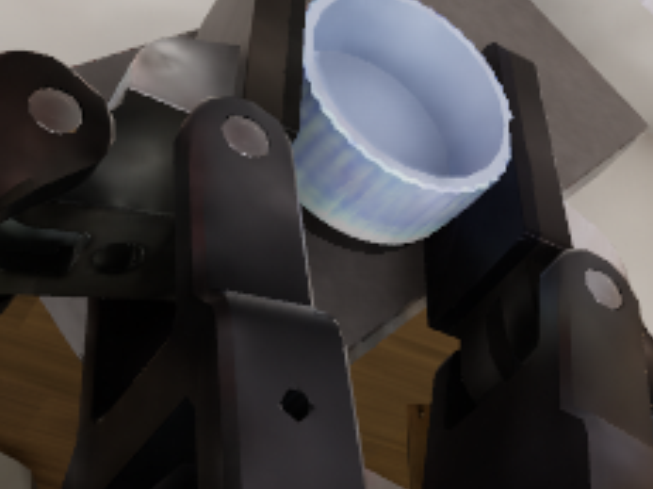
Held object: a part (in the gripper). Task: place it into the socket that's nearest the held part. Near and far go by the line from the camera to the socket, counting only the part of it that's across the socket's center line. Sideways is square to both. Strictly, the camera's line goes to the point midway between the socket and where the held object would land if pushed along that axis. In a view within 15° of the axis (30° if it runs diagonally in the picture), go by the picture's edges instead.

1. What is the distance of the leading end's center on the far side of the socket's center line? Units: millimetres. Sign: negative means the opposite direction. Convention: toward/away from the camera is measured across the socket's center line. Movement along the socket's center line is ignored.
-14
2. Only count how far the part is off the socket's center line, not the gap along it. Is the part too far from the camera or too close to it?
Too close to the camera, by 14 mm.
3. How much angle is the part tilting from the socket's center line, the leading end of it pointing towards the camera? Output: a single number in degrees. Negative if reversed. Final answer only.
-2
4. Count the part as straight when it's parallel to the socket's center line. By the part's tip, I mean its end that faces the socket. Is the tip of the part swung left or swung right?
It's swung left.
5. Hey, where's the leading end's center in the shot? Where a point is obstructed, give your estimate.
[354, 140]
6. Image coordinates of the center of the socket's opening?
[341, 156]
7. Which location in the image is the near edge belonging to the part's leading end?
[298, 209]
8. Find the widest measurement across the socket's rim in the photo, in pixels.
221 px
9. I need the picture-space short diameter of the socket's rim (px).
146 px
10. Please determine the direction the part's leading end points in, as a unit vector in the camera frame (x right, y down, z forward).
[-0.51, 0.64, 0.58]
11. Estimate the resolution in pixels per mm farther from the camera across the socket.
4.3
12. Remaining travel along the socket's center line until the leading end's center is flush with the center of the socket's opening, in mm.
16 mm
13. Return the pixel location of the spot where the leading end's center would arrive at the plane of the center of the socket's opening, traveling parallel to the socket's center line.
[301, 206]
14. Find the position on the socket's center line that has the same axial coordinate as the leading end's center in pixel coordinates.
[393, 92]
